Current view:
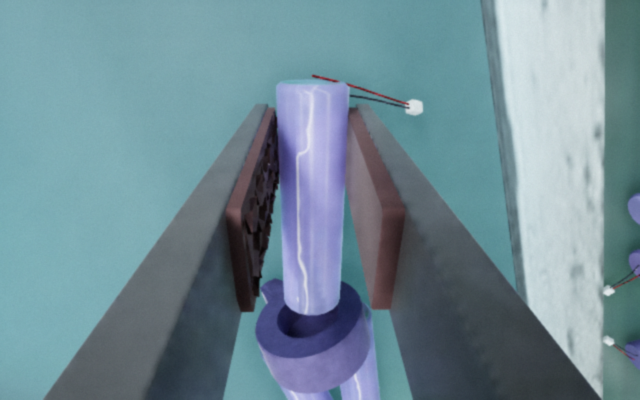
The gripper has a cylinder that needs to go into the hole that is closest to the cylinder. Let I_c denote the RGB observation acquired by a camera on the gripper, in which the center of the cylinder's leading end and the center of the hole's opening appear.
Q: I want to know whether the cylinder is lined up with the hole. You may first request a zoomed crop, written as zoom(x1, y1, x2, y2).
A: zoom(140, 70, 470, 400)
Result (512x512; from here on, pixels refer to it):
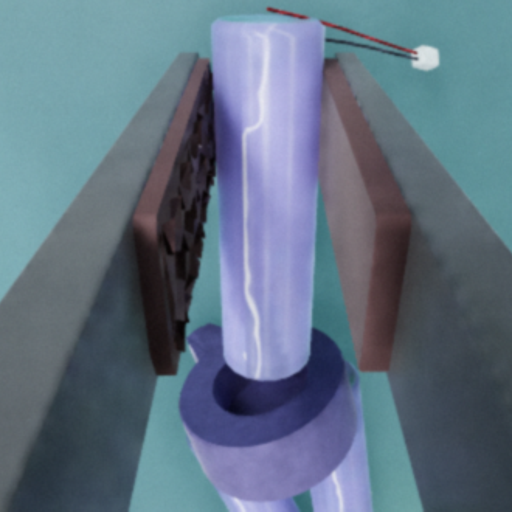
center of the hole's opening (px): (260, 376)
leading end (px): (266, 353)
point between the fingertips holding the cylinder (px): (267, 109)
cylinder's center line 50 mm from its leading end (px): (268, 122)
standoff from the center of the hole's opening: 11 mm
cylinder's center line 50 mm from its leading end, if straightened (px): (194, 131)
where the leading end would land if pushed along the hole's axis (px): (279, 393)
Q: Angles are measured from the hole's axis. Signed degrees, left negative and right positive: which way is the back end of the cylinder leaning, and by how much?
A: +14°
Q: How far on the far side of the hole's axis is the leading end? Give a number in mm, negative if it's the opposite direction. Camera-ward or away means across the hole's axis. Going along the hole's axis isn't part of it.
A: -7
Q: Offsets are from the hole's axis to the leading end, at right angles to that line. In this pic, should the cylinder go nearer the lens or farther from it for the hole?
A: Farther
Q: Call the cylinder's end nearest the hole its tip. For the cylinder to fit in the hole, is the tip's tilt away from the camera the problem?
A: Yes
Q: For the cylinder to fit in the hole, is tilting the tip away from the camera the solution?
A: No
